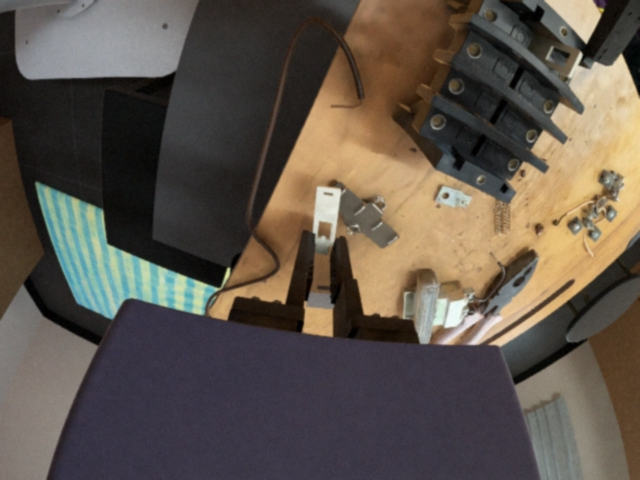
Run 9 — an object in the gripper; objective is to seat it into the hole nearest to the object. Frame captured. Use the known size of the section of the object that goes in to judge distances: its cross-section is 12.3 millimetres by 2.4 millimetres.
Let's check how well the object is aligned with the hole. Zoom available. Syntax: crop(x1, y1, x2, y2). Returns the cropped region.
crop(240, 170, 410, 340)
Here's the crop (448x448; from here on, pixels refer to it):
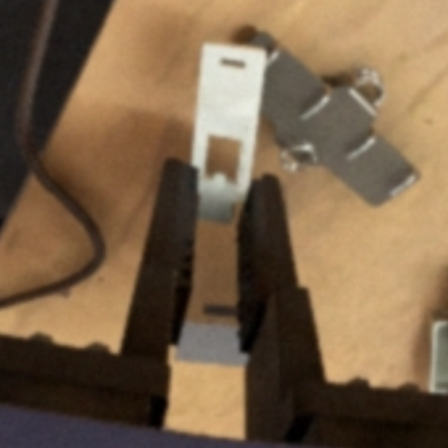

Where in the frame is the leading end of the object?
(215,220)

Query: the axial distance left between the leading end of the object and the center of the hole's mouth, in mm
19.8

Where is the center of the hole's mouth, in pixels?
(231,311)

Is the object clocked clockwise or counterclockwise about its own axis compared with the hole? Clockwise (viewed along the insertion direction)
clockwise

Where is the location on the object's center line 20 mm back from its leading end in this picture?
(224,135)

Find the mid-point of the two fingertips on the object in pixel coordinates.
(215,197)

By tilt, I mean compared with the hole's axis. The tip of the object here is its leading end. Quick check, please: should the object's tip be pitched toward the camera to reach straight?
No

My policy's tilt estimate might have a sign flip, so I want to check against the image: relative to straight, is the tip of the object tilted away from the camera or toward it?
The tip is tilted toward the camera.

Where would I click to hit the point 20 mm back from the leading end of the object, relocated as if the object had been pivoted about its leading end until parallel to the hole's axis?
(226,148)

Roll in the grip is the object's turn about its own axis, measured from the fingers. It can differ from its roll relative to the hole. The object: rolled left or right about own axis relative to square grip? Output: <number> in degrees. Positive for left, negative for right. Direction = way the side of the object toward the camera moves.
13

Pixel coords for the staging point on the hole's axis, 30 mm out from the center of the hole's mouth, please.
(250,218)

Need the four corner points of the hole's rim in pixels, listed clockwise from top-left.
(203,303), (259,308), (259,319), (202,314)

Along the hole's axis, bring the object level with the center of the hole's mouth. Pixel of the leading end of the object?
(205,279)

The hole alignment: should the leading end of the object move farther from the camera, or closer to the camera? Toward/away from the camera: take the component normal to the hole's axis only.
closer

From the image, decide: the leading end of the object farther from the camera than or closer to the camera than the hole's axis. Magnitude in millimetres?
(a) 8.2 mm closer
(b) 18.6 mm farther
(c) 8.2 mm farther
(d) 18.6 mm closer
c

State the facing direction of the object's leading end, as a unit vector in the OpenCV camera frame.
[-0.09, 0.88, 0.46]

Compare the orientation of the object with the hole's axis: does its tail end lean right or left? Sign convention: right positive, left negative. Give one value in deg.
-3

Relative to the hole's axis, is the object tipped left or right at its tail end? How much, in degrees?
3 deg left
